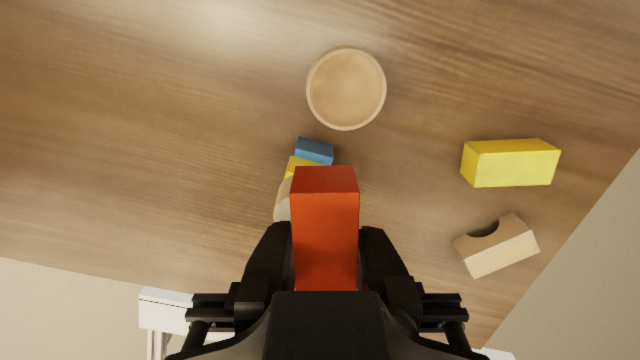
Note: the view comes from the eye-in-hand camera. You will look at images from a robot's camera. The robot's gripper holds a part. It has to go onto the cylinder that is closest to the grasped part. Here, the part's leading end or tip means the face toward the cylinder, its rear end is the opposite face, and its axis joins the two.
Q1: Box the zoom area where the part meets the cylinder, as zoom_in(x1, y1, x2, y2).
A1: zoom_in(250, 120, 430, 300)
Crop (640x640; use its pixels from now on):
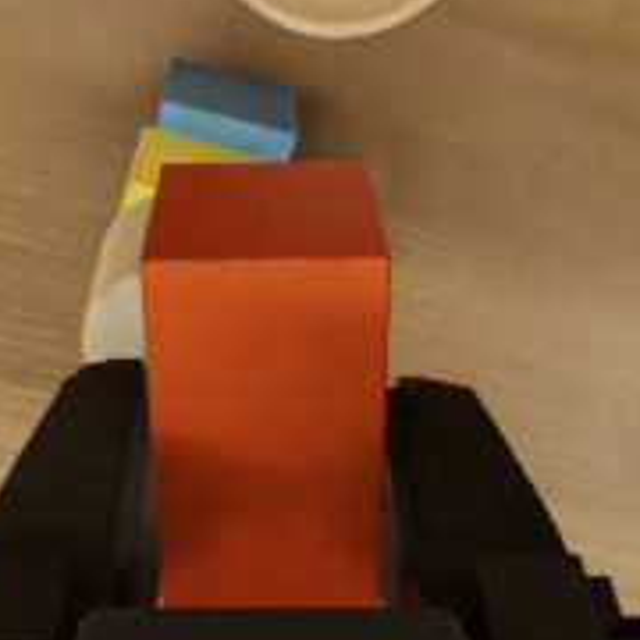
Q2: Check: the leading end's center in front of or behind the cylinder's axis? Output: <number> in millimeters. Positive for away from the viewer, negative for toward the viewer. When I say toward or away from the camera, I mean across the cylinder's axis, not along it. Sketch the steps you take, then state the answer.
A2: Leading end at (267, 348), cylinder at (168, 347)
Gap along the axis ≈ 16.5 mm
Pushed straight on, it lands at (266, 291)
Its miss has a component of 61.7 px toward the viewer
Scale that way ≈ 5.11 px/mm
Offset = 61.7 / 5.11 = 12.1 mm
Answer: -12.1
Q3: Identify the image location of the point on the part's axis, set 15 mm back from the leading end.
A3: (268, 406)
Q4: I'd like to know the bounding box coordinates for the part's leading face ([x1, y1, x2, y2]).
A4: [158, 159, 372, 508]
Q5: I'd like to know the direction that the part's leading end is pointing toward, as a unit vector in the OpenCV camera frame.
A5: [0.00, -0.42, 0.91]
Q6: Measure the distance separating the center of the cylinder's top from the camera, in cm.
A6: 18.3 cm
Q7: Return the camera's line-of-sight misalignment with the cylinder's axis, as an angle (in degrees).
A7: 34
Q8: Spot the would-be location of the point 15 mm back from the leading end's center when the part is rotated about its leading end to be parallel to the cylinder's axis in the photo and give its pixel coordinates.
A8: (268, 409)
